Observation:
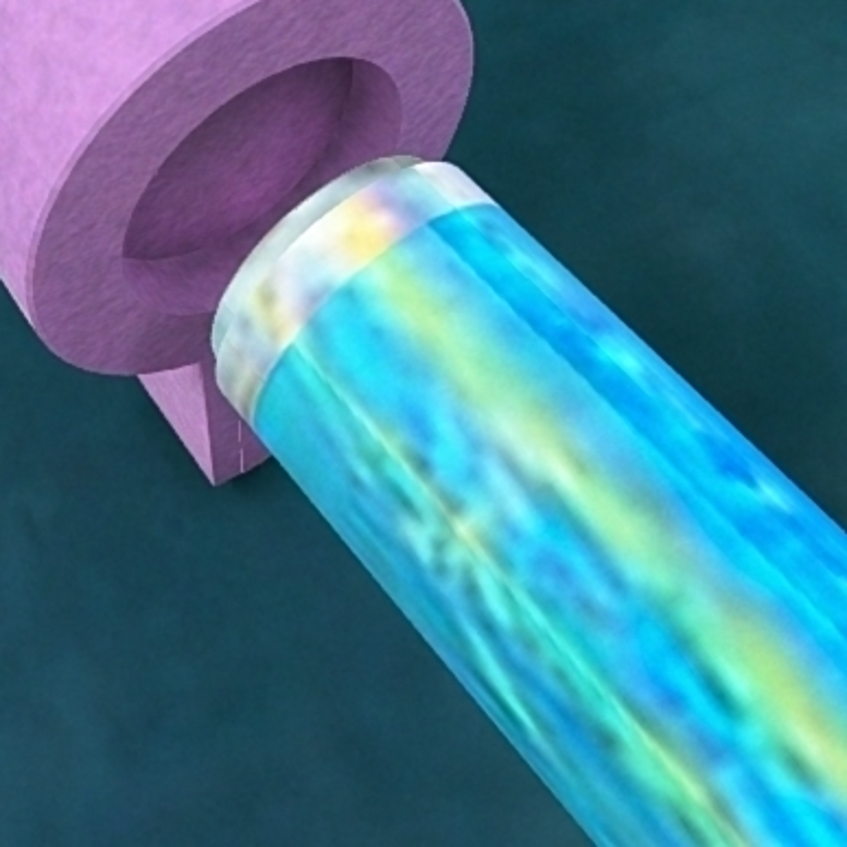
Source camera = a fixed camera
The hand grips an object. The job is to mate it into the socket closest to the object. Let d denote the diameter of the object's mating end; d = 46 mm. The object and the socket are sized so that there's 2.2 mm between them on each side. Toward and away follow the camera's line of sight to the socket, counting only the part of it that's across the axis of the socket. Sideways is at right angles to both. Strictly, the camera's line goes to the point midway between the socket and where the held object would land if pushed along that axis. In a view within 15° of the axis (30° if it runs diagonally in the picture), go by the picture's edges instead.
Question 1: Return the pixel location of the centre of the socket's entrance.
(268, 195)

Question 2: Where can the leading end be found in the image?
(323, 263)

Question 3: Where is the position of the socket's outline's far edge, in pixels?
(318, 253)

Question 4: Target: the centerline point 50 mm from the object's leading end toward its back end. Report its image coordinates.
(571, 528)

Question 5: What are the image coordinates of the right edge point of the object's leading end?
(429, 166)

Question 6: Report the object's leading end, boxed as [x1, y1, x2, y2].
[207, 151, 432, 365]

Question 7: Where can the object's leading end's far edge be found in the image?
(356, 302)

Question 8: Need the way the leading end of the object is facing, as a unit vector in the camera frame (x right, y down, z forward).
[-0.61, -0.68, 0.41]

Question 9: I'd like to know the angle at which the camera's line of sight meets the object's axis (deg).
66°

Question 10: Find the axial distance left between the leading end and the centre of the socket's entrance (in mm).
14.9 mm

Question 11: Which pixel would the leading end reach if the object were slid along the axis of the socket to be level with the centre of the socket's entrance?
(265, 196)

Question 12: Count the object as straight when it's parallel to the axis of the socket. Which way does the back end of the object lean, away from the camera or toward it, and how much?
Away from the camera, 3 degrees.

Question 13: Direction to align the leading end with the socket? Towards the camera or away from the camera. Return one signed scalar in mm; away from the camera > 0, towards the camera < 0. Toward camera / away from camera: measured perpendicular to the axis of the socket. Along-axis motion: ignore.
0.5

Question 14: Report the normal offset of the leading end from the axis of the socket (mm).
0.6 mm
